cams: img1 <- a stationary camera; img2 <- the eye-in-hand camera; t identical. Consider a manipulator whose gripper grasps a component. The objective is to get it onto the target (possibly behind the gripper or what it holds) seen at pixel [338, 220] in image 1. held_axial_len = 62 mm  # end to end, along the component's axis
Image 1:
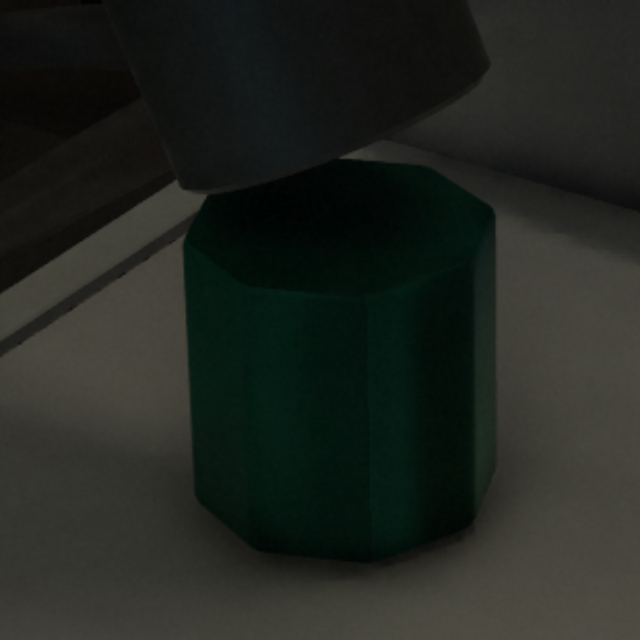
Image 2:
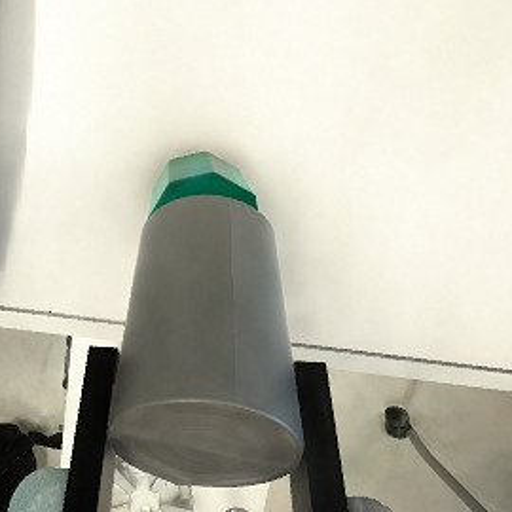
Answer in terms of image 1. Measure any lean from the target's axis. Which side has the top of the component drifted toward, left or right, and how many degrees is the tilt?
Left, 20°
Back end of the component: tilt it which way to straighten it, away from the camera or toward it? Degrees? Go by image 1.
Toward the camera, 16°
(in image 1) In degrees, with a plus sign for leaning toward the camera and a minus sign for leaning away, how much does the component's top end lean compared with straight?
-16°
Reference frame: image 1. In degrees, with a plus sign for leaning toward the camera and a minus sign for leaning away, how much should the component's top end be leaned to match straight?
+16°
